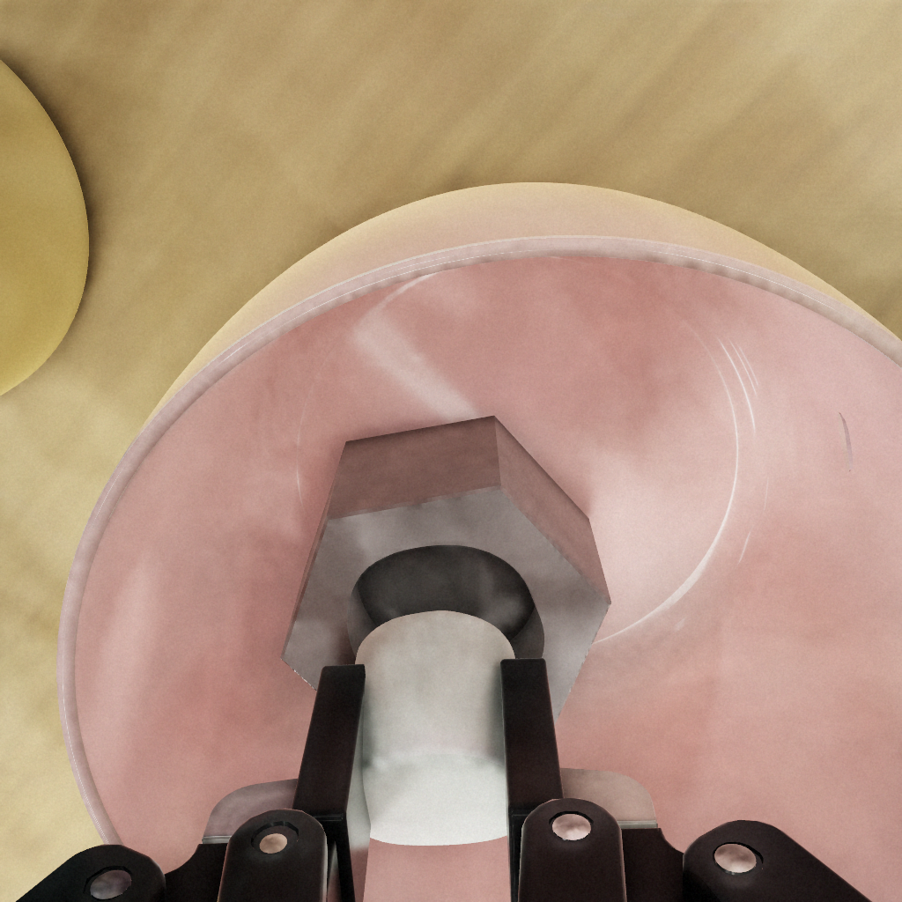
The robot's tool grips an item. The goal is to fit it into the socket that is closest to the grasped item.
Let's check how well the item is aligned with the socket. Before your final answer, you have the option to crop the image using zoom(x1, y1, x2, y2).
zoom(200, 470, 620, 890)
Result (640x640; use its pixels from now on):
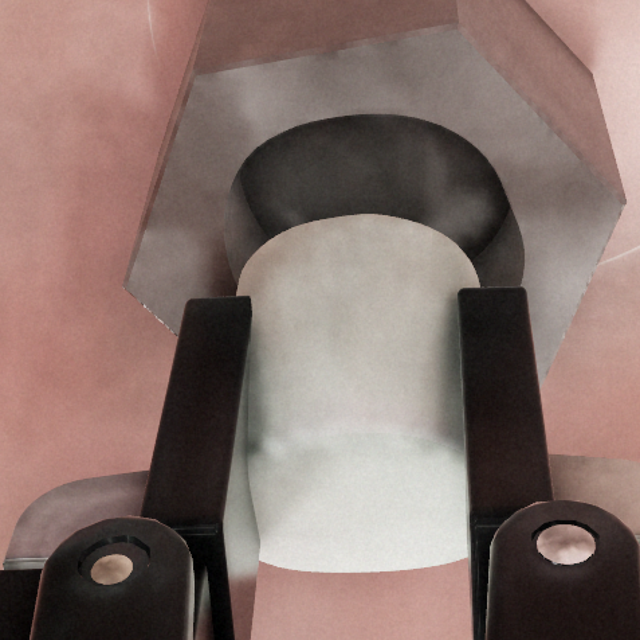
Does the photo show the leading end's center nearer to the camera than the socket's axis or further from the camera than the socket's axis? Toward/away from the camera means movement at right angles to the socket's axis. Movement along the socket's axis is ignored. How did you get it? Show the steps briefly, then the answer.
Leading end at (362, 284), socket at (371, 247)
Gap along the axis ≈ 3.9 mm
Pushed straight in, it lands at (362, 265)
Its miss has a component of 18.3 px further from the camera
Scale that way ≈ 7.39 px/mm
Offset = 18.3 / 7.39 = 2.5 mm
=> Further
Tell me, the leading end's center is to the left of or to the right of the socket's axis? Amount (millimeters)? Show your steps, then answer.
Leading end at (362, 284), socket at (371, 247)
Gap along the axis ≈ 3.9 mm
Pushed straight in, it lands at (362, 265)
Its miss has a component of 7.8 px to the left
Scale that way ≈ 8.64 px/mm
Offset = 7.8 / 8.64 = 0.9 mm
=> 0.9 mm left
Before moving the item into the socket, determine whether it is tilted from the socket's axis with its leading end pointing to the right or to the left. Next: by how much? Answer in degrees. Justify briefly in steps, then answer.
Leading end at (362, 284)
20 mm back along its center line: (363, 440)
If it were straight, that would be at (359, 396)
The difference has a component of 4.7 px to the right
At about 9.71 px/mm, that's 4.7 / 9.71 = 0.5 mm
Its rear end leans asin(0.5 / 20) = 1° that way, so its leading end points to the left
=> 1° left
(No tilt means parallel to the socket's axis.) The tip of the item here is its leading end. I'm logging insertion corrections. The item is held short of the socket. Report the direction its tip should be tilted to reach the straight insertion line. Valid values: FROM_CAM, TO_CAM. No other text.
FROM_CAM
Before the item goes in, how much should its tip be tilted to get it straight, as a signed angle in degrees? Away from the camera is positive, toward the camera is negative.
+19°
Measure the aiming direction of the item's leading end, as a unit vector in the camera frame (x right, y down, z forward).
[-0.01, -0.66, 0.75]
